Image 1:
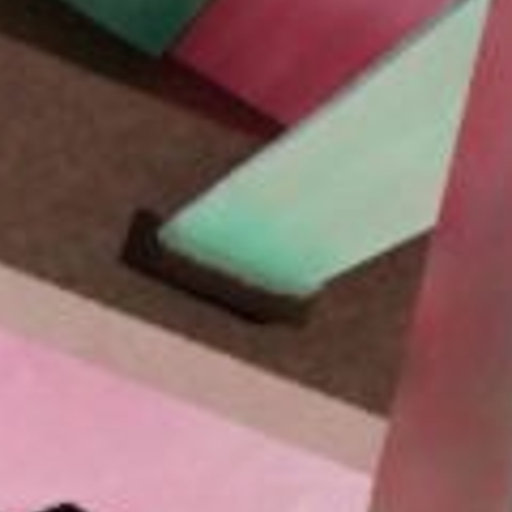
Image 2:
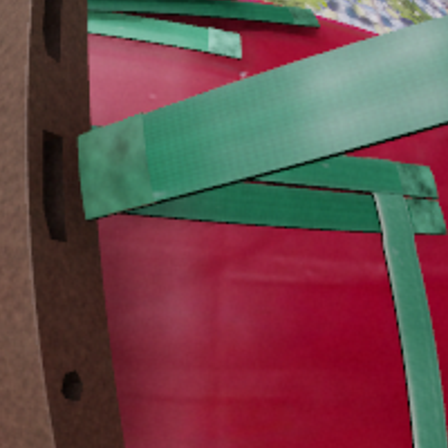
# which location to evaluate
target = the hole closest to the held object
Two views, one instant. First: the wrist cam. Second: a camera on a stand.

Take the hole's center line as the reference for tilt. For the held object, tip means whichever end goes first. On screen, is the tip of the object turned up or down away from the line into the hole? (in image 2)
down

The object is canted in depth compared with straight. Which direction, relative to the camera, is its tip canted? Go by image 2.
Away from the camera

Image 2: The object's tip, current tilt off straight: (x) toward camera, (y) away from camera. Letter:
y

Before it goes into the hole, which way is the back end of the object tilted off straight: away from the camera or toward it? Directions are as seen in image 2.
The back end is tilted 4° toward the camera.
